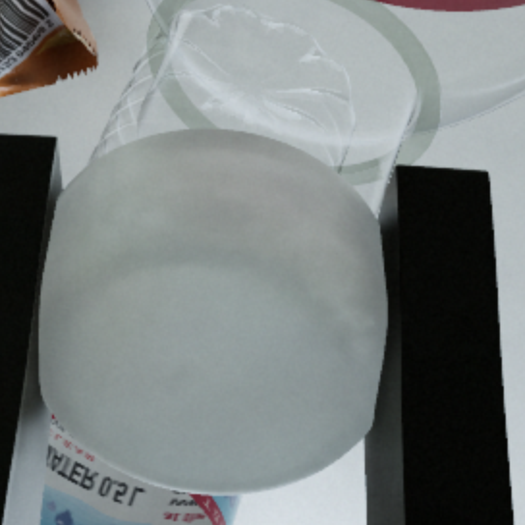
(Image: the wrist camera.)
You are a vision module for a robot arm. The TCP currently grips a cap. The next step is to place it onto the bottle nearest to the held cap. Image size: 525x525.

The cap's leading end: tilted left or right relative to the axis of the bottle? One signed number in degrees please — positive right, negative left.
-12

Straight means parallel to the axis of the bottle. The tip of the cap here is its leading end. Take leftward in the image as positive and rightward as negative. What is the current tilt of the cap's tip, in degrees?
12°

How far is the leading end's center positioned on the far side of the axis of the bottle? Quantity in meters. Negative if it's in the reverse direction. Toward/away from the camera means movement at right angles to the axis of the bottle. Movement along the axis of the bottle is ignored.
0.0000

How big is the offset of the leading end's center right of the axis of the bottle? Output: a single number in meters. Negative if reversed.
-0.0002

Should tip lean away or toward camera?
toward

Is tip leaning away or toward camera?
away

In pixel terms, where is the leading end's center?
[212, 269]

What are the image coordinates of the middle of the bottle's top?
[256, 162]

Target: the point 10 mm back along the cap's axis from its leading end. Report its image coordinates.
[208, 357]

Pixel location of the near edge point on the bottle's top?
[288, 81]

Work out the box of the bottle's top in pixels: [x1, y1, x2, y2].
[136, 67, 385, 248]

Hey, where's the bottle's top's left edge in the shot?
[137, 112]

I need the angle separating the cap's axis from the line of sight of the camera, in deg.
40

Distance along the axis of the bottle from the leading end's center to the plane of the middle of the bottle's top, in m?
0.0121 m

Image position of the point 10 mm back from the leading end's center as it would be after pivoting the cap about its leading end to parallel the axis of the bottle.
[171, 371]

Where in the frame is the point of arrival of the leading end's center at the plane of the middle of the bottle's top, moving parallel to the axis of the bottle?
[254, 161]
